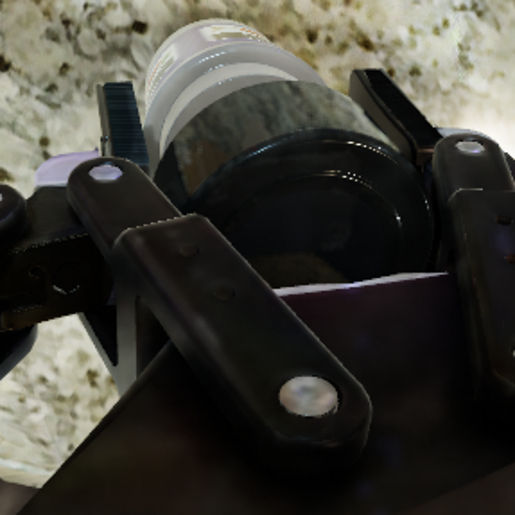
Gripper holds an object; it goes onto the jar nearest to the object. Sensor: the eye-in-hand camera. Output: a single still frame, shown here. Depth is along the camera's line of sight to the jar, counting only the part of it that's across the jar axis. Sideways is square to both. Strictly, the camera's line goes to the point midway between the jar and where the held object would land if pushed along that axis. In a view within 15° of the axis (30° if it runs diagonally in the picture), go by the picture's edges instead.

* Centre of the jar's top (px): [255, 167]
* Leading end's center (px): [274, 198]
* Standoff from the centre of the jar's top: 23.1 mm
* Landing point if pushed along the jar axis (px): [258, 166]
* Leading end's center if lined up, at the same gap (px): [270, 199]
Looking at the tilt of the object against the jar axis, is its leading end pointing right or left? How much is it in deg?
0.0°
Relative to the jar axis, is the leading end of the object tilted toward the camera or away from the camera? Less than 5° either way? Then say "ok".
Toward
